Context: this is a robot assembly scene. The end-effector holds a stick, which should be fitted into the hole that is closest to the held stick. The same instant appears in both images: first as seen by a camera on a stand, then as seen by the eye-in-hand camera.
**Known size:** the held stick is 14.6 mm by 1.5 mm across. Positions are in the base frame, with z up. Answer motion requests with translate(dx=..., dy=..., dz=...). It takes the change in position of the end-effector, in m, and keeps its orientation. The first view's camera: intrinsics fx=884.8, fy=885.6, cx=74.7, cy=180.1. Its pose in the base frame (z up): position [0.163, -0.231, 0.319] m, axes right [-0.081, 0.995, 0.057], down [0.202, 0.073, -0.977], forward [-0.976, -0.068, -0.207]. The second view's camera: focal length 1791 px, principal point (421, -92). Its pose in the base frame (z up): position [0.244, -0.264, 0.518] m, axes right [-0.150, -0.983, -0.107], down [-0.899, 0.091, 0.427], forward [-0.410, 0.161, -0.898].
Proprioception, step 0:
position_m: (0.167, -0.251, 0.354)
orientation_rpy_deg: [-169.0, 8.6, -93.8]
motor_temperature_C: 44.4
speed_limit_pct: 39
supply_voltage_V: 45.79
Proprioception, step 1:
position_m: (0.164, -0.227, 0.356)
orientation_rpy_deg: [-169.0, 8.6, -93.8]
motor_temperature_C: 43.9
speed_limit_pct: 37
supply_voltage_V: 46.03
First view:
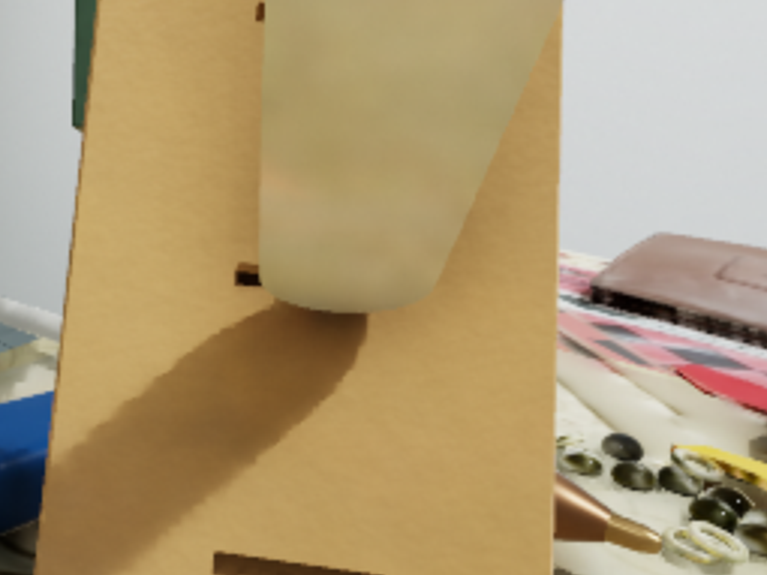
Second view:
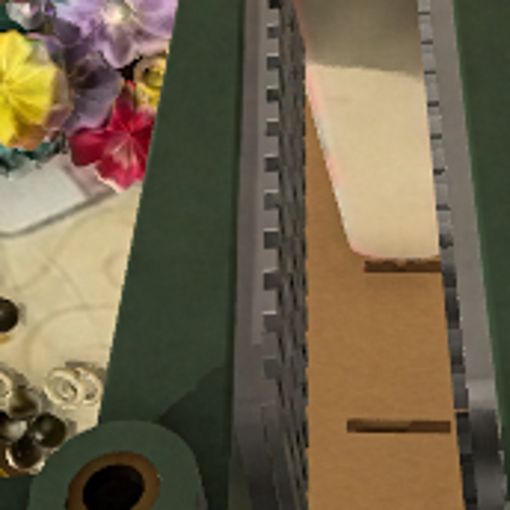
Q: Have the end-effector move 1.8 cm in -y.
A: translate(dx=0.000, dy=-0.018, dz=0.000)
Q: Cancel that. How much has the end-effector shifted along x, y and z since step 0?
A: (-0.003, 0.024, 0.002)
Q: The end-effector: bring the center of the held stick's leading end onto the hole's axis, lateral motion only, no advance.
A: translate(dx=-0.001, dy=-0.002, dz=0.002)
